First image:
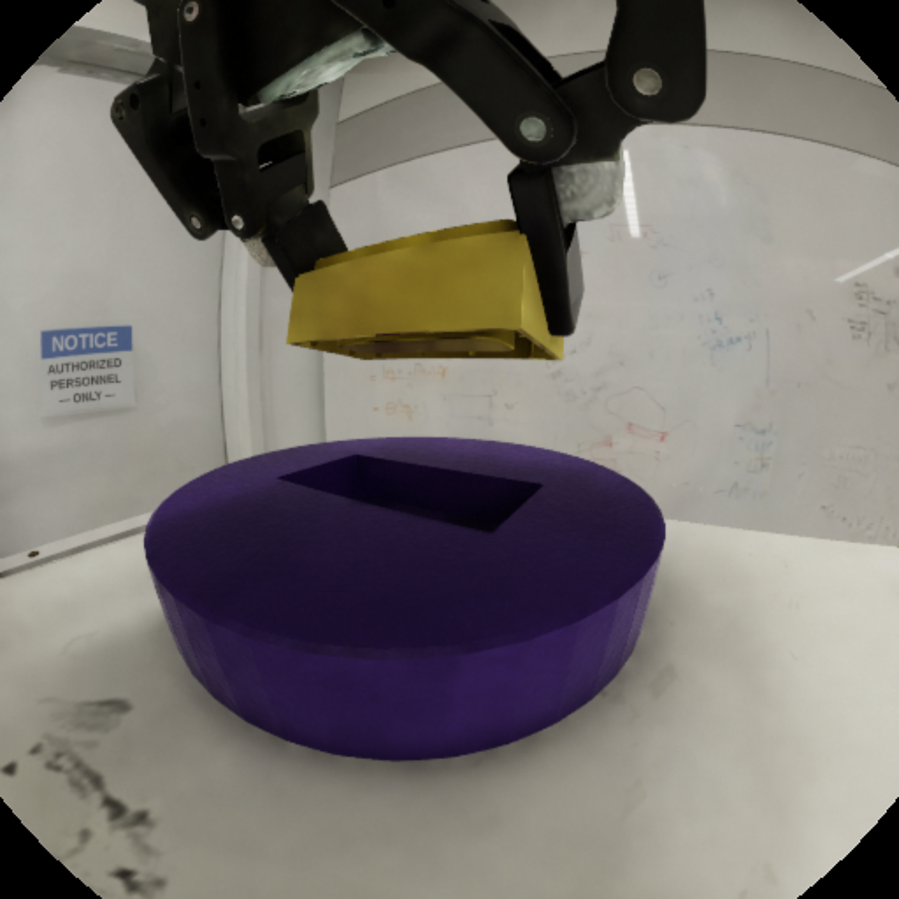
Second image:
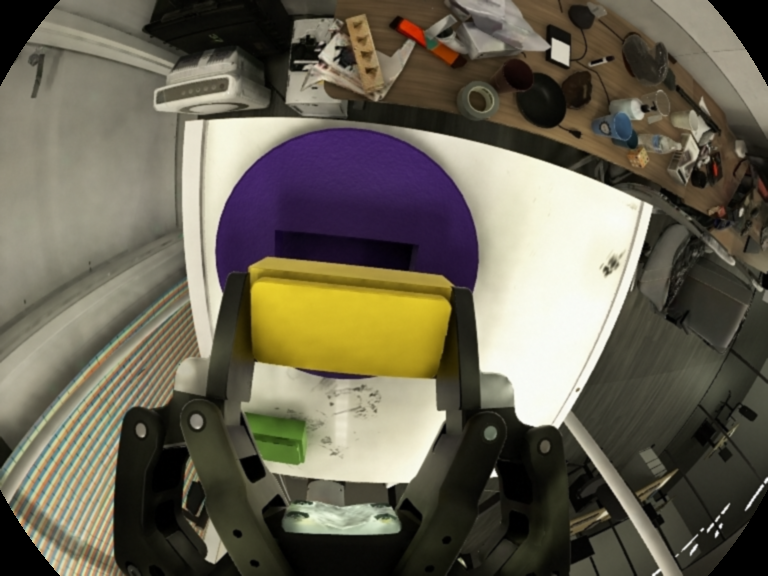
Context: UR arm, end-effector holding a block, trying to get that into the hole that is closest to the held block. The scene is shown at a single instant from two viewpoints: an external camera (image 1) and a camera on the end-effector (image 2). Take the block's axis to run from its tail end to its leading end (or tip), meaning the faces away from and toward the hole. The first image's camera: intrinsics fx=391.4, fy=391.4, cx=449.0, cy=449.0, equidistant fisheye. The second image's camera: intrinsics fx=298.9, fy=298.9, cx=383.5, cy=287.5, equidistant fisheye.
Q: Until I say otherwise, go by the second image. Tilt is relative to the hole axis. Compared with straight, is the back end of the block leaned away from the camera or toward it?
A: Toward the camera
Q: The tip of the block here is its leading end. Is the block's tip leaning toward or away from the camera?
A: It's leaning away from the camera.
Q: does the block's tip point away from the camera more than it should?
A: yes
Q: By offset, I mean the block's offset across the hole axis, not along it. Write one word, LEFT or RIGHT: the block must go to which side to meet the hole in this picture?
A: LEFT
